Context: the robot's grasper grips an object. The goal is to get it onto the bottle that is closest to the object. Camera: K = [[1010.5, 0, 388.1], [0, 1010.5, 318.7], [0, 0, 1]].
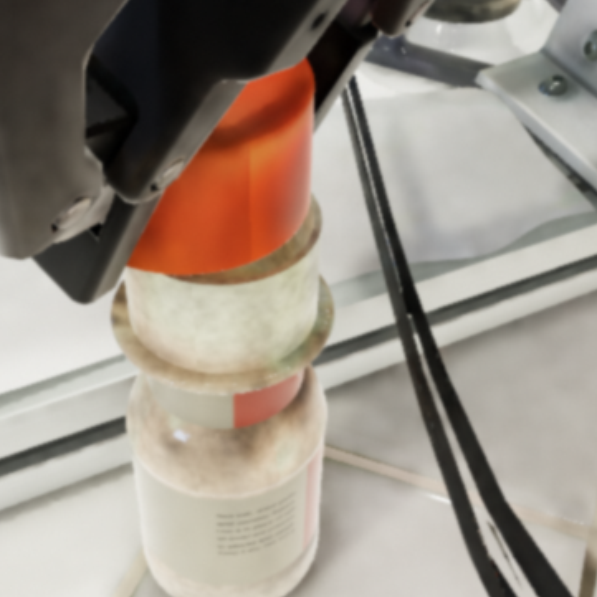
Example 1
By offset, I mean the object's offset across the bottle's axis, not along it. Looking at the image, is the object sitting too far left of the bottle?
Yes

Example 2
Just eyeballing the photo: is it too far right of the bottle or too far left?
It's too far left.

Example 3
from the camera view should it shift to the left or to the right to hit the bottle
to the right

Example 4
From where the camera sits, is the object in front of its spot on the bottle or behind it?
in front
